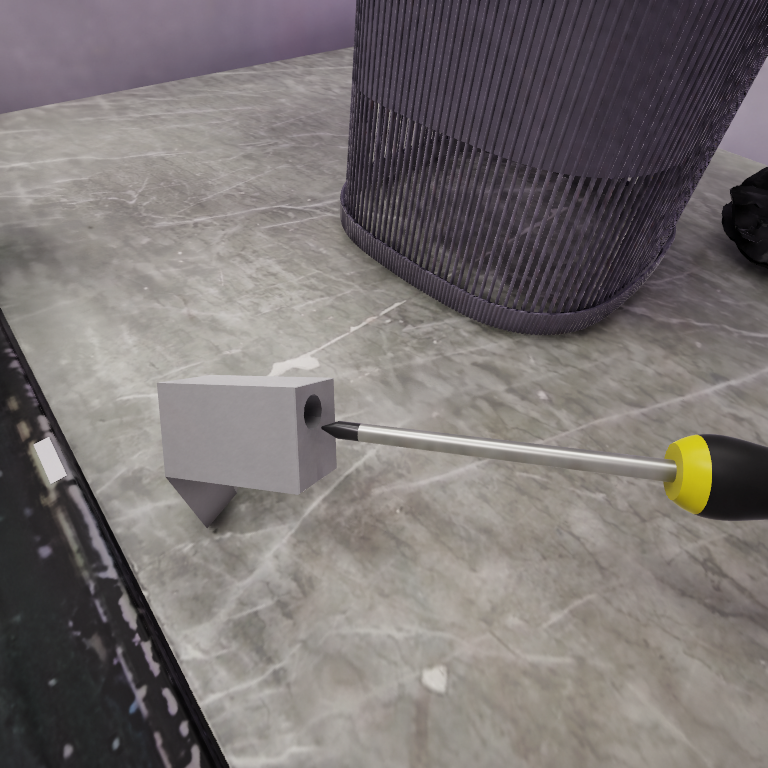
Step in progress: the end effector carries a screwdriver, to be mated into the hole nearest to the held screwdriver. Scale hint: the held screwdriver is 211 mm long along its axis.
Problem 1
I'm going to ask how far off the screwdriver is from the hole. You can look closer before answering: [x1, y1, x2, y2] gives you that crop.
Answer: [260, 370, 390, 500]
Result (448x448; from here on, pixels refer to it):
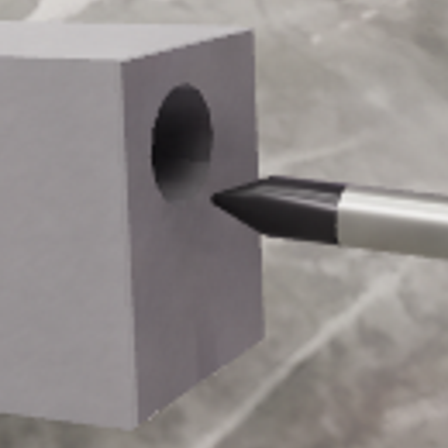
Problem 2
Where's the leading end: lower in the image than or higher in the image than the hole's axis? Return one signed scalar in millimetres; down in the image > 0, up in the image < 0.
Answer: 5
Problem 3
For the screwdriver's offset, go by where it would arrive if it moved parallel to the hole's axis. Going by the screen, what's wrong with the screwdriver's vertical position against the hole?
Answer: It's low
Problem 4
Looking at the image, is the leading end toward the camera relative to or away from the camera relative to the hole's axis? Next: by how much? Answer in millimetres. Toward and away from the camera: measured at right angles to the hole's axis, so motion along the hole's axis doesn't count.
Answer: 1 mm away
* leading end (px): (213, 199)
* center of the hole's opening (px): (183, 145)
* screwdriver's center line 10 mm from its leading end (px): (308, 210)
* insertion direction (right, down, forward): [-0.94, -0.03, 0.35]
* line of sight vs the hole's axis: 60.1°
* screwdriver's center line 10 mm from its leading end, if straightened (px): (306, 205)
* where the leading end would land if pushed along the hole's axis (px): (183, 196)
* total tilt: 4.2°
